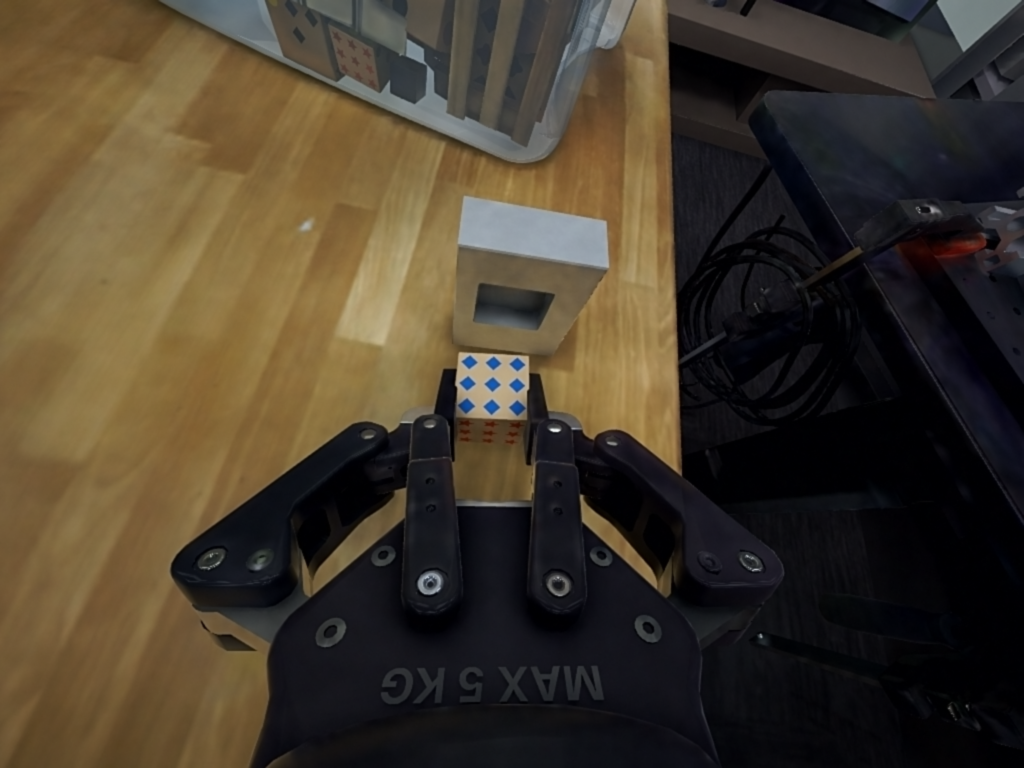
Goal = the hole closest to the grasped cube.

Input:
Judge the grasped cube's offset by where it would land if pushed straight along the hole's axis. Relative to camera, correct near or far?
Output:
Near
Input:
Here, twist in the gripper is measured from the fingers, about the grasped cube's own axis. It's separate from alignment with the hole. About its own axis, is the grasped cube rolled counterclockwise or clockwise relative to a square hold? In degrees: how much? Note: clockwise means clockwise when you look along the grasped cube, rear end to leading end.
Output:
clockwise, 0.6°
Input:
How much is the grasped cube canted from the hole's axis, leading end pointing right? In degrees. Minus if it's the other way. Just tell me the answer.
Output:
-0.3
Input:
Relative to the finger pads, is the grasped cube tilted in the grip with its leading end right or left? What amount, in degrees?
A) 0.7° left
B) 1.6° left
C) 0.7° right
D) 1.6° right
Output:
D
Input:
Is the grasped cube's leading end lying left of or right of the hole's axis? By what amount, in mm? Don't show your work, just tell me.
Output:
left, 6.7 mm
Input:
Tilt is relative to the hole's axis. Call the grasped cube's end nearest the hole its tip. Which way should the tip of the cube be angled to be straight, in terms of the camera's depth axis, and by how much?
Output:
Toward the camera, 6.2°
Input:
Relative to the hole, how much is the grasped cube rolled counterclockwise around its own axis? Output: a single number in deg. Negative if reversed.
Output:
5.3
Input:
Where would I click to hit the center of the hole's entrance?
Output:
(511, 309)
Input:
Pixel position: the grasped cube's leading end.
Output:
(493, 369)
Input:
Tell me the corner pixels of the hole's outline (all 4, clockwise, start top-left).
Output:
(478, 282), (556, 293), (538, 330), (472, 322)
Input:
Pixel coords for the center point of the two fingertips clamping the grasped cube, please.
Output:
(491, 389)
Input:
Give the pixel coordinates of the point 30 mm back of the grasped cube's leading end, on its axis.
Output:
(488, 431)
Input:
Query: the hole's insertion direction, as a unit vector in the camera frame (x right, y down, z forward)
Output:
[0.05, -0.93, 0.36]
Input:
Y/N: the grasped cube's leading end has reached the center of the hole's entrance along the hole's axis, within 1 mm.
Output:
no
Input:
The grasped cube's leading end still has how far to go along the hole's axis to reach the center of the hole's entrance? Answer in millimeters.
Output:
28.9 mm
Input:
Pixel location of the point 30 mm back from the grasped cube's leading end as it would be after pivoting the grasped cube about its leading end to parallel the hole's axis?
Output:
(488, 433)
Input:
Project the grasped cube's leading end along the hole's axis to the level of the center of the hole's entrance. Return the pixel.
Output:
(496, 315)
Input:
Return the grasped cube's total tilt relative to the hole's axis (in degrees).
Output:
6.2°
